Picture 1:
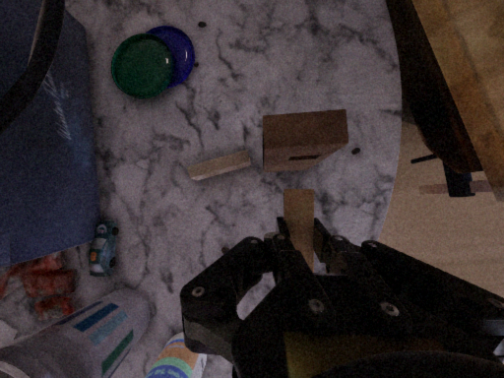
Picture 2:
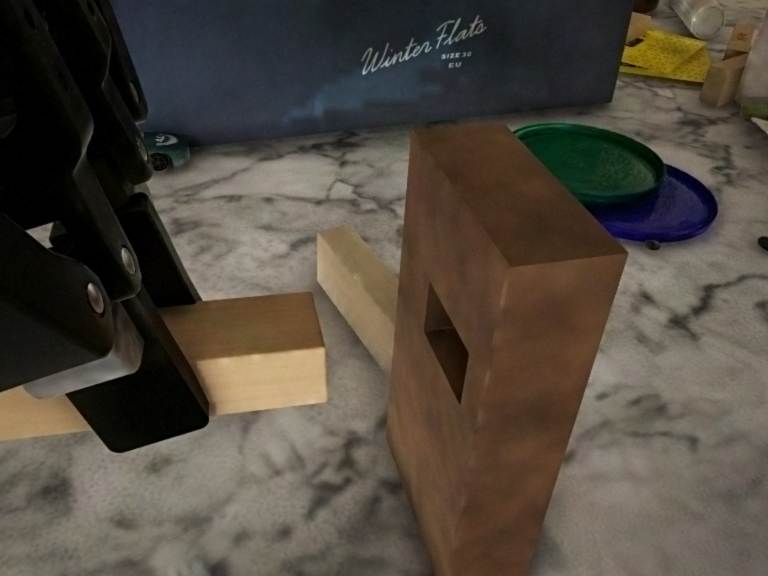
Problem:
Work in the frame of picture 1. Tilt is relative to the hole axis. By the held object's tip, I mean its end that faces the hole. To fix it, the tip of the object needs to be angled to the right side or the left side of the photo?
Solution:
It needs to be angled to the left side.

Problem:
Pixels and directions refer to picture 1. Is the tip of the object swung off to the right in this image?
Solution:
Yes.

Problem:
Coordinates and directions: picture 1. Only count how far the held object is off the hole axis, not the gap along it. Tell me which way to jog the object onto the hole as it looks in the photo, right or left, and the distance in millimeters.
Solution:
Right, 7 millimeters

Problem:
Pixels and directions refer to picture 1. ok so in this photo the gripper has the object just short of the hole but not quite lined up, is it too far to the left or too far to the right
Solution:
too far to the left
